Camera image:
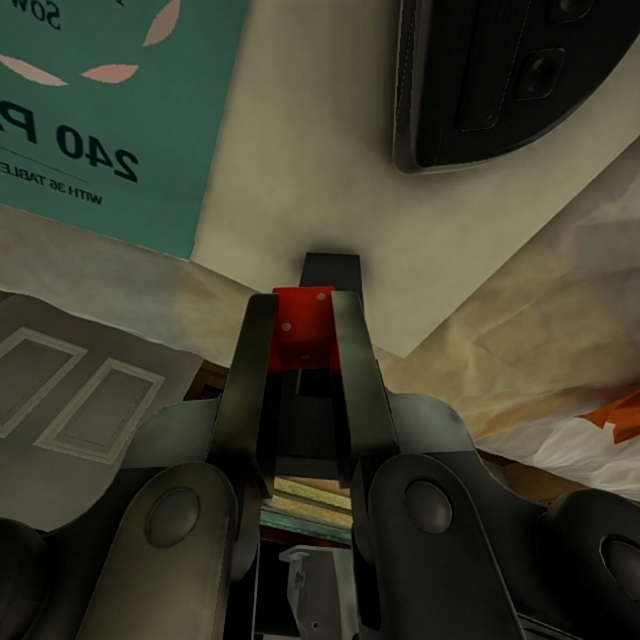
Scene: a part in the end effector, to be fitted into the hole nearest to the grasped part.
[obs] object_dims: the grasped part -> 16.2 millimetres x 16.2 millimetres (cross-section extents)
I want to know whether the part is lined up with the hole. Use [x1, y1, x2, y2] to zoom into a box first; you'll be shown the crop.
[180, 230, 390, 440]
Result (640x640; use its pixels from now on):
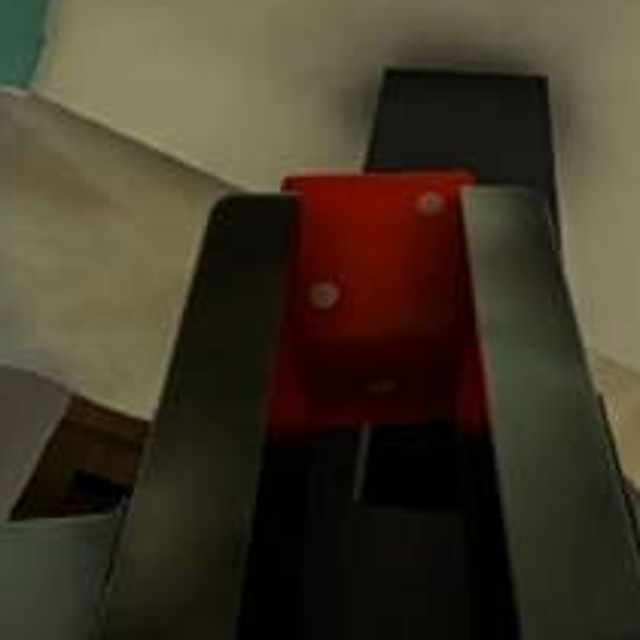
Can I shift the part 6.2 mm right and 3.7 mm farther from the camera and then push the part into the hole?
Not yet. Tilt the part's rear end 14° farther from the camera, pivoting on its leading end. Turn it 7° clockwise, as seen from its rear end. Then make that move, and slide it straight in.
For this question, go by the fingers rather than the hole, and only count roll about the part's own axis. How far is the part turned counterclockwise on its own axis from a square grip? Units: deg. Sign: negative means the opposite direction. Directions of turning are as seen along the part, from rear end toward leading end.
+1
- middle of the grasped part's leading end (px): (381, 347)
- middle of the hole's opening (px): (440, 438)
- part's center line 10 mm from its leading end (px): (380, 290)
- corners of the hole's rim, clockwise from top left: (370, 372), (520, 382), (523, 516), (349, 503)
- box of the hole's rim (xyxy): [349, 372, 523, 516]
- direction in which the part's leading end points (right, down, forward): [-0.03, 0.55, 0.83]
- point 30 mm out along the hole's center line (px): (451, 230)
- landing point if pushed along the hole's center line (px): (384, 465)
